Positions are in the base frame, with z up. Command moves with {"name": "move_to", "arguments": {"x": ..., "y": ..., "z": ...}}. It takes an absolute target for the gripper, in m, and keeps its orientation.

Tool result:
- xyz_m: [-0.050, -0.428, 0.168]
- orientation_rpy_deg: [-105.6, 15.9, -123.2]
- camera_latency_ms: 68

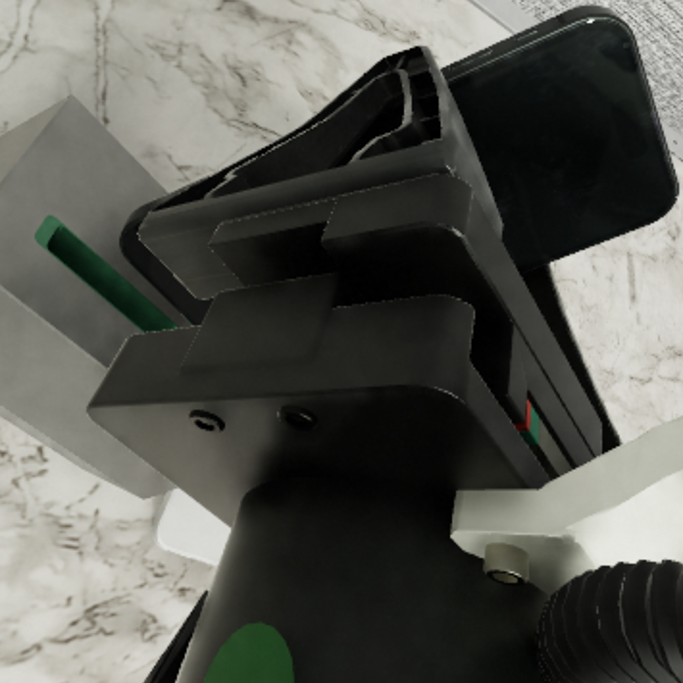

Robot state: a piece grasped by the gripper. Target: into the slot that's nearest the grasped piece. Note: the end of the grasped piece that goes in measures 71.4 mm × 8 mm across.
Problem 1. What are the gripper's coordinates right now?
[-0.050, -0.428, 0.168]
